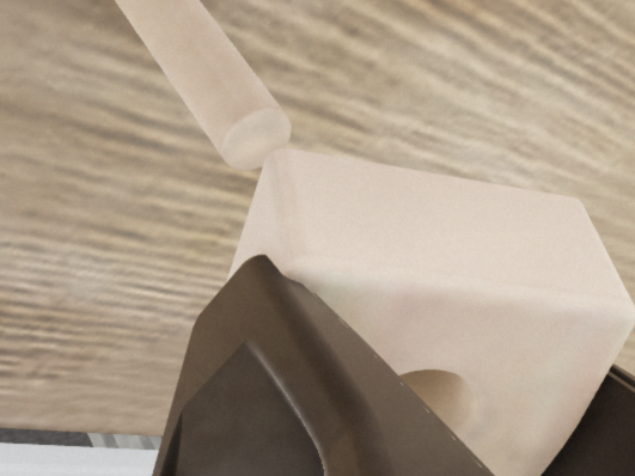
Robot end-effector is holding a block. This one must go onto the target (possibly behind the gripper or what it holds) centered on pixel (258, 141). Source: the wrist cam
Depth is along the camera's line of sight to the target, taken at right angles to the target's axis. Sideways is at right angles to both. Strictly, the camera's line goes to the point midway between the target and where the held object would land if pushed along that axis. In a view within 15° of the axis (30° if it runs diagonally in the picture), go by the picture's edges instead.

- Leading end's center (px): (384, 295)
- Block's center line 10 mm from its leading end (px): (404, 371)
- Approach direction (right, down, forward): [-0.49, -0.63, 0.61]
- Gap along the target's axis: 30.5 mm
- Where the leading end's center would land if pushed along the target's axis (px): (243, 101)
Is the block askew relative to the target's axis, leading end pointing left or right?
Right
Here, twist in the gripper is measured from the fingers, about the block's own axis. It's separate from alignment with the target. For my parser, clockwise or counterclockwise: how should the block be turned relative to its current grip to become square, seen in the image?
clockwise
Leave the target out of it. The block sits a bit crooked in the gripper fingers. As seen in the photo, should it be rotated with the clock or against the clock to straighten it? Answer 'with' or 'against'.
with
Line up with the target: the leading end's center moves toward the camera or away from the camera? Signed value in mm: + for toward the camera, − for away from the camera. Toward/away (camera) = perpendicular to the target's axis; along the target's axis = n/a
-6.8
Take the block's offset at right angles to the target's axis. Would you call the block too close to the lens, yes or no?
Yes
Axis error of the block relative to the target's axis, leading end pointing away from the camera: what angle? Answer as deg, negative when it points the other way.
17
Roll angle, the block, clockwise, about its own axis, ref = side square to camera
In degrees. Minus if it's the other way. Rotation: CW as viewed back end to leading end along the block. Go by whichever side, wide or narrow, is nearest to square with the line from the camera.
30
